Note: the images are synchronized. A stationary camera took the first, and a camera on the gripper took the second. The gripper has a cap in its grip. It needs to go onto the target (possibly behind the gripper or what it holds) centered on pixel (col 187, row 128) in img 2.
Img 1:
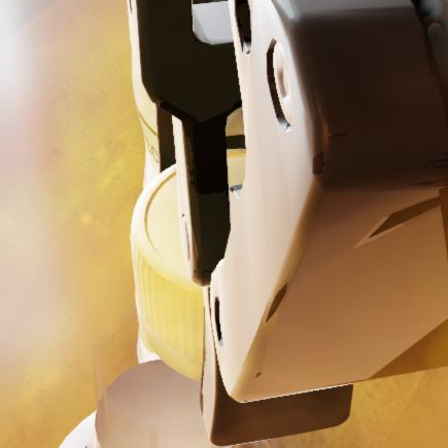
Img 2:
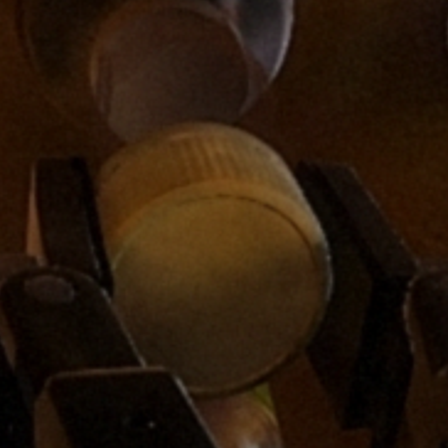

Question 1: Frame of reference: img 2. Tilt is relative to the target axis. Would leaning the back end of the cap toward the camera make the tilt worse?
Yes
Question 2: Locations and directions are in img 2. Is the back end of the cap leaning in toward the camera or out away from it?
toward
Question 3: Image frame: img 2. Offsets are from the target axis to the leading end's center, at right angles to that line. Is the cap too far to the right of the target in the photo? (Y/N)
N
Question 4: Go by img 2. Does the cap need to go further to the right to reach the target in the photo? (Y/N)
Y
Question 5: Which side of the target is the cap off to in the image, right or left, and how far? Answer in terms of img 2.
Left, 3 mm
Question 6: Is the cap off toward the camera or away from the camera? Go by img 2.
away from the camera
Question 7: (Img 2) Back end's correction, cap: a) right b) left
b
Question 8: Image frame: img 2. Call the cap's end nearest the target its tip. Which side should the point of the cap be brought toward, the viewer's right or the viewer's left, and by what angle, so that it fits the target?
The viewer's right, 3°
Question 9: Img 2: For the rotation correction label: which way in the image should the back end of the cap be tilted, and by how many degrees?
Left, 3°
